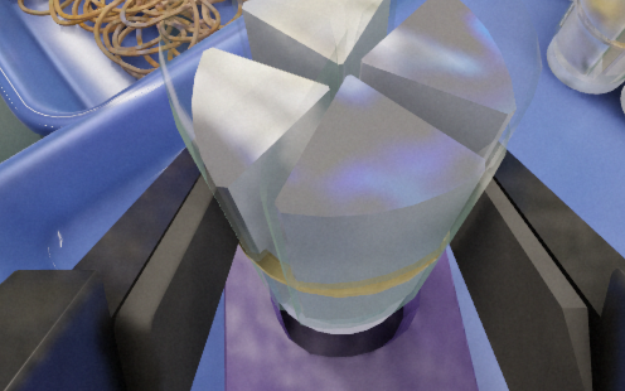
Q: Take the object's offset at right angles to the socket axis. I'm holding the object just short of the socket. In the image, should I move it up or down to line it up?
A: down
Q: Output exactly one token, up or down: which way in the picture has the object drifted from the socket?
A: up
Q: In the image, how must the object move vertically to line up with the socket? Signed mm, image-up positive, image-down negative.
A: -1.8 mm
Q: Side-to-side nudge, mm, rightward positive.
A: 1.2 mm
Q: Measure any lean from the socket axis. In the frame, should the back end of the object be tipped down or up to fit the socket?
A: down
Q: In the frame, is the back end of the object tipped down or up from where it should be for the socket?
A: up
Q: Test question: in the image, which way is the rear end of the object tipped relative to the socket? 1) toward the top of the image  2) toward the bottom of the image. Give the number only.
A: 1
